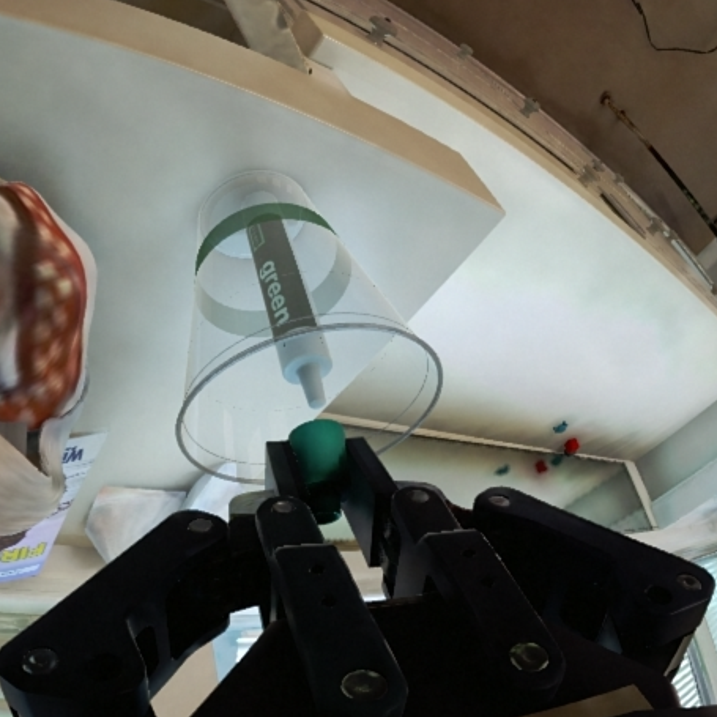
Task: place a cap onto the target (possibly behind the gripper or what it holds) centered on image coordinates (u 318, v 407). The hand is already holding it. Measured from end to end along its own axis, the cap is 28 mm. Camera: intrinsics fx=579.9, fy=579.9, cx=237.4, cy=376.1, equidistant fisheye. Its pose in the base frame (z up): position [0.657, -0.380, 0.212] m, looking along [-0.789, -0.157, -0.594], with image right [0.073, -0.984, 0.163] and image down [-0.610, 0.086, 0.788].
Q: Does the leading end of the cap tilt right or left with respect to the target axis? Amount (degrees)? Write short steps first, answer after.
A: Leading end at x=315, y=433
20 mm back along its center line: x=321, y=494
If it were straight, that would be at x=331, y=492
The difference has a component of 10.4 px left
At about 3.55 px/mm, that's 10.4 / 3.55 = 2.9 mm
Its tail end leans asin(2.9 / 20) = 8° that way, so its leading end points right
So: Right, 8°

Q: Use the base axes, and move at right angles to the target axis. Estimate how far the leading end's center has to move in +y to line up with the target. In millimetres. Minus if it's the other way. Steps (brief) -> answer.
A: Move right ≈ 3.2 mm, along [0.33, -0.94, 0.00]
Move away from the camera ≈ 10.1 mm, along [-0.94, -0.33, 0.00]
y: 3.2 × -0.94 + 10.1 × -0.33 = -6.3 mm
So: -6.3

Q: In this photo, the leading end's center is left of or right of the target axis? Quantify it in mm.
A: Left, 3.2 mm

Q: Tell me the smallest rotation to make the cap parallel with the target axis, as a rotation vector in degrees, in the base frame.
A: [9, 1, 0]

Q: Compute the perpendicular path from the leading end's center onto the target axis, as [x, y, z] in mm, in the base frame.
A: [-8.5, -6.4, 0.0]

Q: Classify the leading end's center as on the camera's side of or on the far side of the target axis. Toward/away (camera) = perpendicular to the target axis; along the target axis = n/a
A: Camera's side

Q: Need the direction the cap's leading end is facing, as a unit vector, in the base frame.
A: [0.01, -0.15, -0.99]
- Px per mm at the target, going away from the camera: 1.6
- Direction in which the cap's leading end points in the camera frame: [-0.01, -0.80, 0.60]
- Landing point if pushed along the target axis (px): x=304, y=393
